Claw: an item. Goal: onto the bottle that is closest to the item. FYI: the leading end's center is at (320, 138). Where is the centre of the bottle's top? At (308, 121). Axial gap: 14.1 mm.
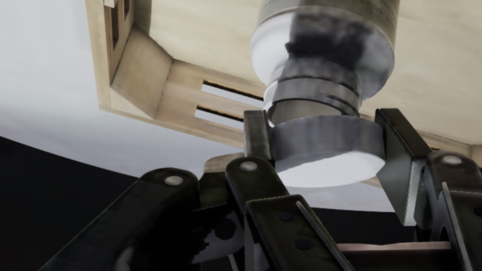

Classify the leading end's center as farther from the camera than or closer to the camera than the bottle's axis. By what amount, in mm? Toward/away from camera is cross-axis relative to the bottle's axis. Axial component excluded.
18 mm closer

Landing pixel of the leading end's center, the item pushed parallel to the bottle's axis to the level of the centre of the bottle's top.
(326, 101)

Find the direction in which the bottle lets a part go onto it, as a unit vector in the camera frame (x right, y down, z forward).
[0.21, -0.89, 0.40]

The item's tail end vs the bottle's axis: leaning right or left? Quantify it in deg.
13° right

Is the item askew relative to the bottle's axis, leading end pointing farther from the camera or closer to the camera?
closer

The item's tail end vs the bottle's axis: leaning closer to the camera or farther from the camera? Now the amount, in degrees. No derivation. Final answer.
4° farther

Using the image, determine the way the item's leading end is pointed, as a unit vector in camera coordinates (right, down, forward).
[-0.03, -0.94, 0.35]

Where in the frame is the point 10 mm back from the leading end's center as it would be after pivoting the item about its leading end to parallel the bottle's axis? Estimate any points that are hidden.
(315, 166)
